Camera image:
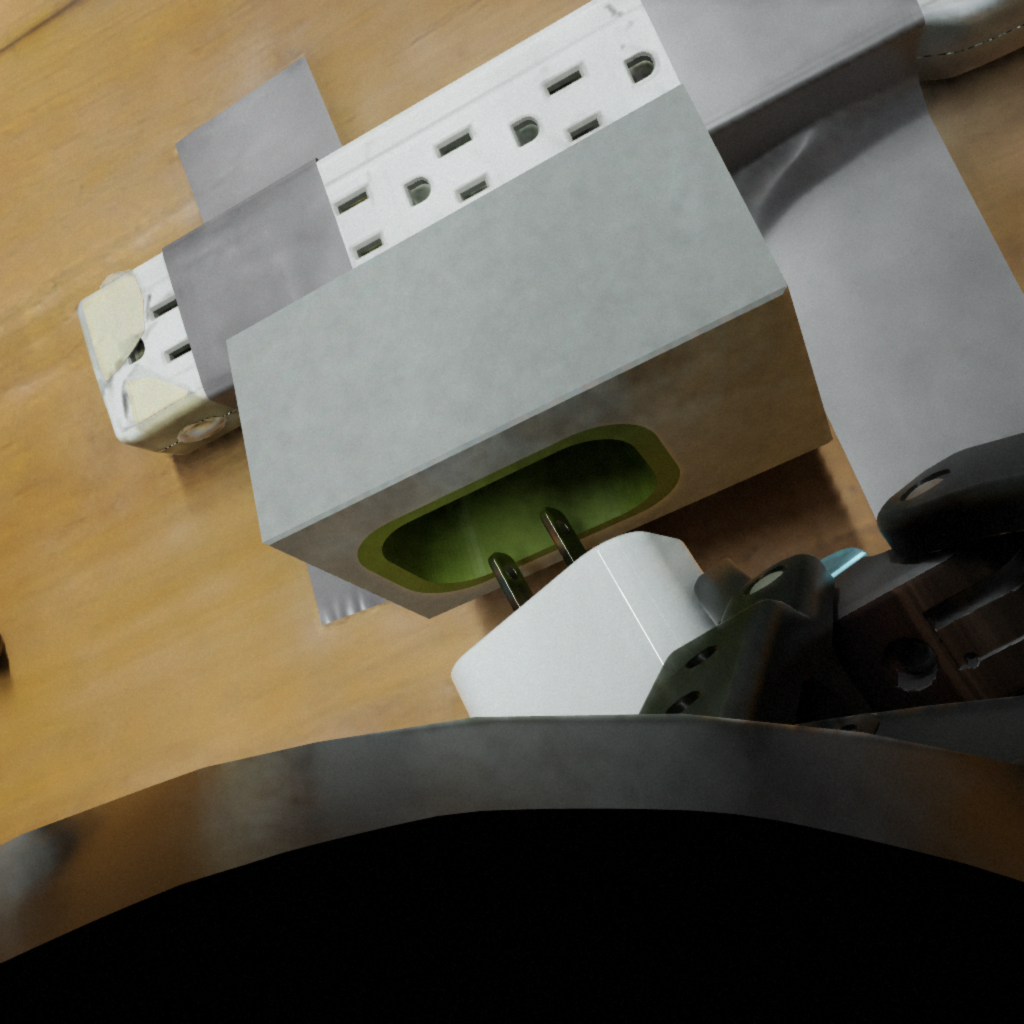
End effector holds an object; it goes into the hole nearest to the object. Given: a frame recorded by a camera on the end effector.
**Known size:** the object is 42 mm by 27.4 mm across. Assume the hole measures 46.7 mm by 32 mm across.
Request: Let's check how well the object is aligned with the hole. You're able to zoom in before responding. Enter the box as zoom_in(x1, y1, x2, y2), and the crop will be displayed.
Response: zoom_in(250, 340, 720, 810)
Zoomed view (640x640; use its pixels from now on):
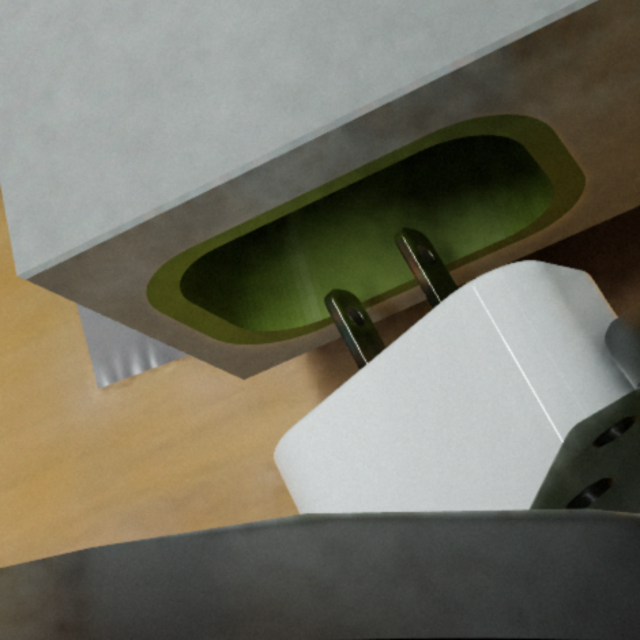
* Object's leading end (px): [371, 262]
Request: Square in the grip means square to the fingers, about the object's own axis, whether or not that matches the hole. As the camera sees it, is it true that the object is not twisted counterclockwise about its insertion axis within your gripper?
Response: No
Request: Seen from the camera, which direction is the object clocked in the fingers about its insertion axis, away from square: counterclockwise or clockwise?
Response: counterclockwise
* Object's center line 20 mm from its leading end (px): [446, 395]
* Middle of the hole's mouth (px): [370, 242]
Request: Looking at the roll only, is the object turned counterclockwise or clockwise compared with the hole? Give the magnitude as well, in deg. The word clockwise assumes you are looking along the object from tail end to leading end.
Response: 15 degrees counterclockwise
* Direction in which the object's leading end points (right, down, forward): [-0.44, -0.78, 0.44]
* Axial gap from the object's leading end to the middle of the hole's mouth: 2.7 mm
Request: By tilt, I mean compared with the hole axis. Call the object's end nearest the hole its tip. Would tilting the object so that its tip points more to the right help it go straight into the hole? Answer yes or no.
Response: yes
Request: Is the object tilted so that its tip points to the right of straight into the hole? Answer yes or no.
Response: no
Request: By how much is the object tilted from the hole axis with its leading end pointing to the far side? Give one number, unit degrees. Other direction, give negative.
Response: 1
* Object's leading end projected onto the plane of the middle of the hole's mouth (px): [365, 243]
